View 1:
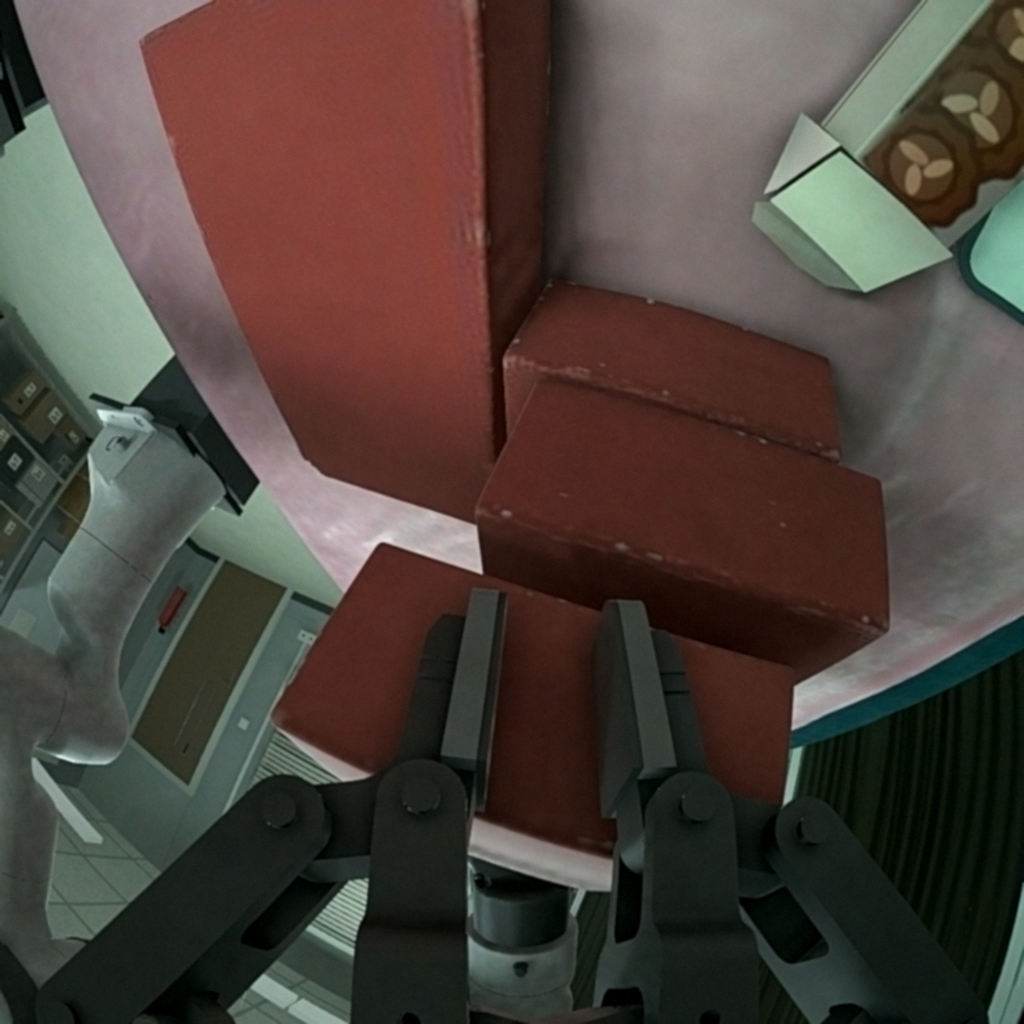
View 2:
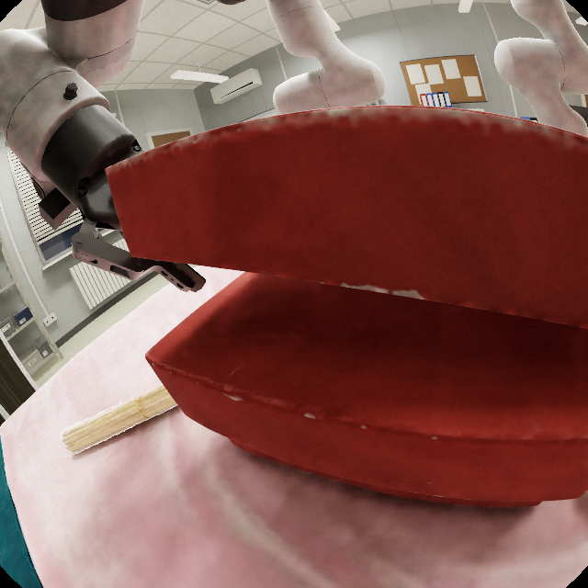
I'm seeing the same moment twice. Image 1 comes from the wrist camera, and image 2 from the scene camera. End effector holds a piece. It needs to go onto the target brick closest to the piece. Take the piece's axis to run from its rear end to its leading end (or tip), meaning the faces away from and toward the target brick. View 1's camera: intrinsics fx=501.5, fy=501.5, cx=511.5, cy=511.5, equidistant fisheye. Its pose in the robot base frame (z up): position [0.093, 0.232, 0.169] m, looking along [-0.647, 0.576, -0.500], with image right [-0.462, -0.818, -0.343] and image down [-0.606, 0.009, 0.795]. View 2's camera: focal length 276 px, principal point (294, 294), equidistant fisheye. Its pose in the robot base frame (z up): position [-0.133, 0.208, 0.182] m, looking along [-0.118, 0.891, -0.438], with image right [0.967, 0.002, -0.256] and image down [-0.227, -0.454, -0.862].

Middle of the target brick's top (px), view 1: (613, 686)
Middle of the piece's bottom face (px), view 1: (545, 744)
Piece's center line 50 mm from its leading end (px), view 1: (507, 849)
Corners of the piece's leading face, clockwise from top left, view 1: (375, 535), (808, 662), (610, 815), (447, 762)
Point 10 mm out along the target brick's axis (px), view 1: (607, 706)
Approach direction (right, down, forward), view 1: [0.34, -0.80, 0.50]
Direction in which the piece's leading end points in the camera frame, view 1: [0.33, -0.69, 0.64]
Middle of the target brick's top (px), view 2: (365, 313)
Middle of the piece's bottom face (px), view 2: (365, 229)
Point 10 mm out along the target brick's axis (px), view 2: (362, 295)
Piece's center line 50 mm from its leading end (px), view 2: (361, 126)
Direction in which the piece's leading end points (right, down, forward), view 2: [0.11, 0.84, 0.53]
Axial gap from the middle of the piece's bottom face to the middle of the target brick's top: 35 mm
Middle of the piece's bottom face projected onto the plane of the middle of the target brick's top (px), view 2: (375, 291)
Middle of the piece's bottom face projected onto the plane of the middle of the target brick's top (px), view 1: (569, 673)
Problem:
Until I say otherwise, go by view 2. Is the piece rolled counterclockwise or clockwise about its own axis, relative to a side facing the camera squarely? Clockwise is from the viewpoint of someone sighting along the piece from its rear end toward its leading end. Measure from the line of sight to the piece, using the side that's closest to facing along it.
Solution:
Clockwise
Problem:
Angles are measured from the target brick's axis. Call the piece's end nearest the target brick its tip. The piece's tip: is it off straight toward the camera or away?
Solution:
Away, by 4°.
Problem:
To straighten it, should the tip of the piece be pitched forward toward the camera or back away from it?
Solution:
The tip should be pitched forward toward the camera.
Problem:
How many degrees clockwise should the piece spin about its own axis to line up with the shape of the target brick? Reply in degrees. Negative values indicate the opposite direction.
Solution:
0
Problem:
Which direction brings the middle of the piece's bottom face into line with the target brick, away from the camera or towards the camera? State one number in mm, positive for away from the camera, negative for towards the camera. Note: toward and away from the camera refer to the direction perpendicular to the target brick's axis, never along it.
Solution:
-20
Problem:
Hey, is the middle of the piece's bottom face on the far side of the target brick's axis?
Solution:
Yes
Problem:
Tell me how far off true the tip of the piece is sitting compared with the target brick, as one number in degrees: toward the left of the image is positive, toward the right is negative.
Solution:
9°
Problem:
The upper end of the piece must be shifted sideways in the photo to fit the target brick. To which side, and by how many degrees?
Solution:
Left, 9°
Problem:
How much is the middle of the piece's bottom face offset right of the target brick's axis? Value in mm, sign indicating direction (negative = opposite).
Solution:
7
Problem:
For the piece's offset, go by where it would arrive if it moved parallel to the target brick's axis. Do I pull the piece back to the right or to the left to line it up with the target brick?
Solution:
left
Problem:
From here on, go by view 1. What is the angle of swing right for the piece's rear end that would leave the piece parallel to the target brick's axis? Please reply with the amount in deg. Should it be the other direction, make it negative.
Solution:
-1
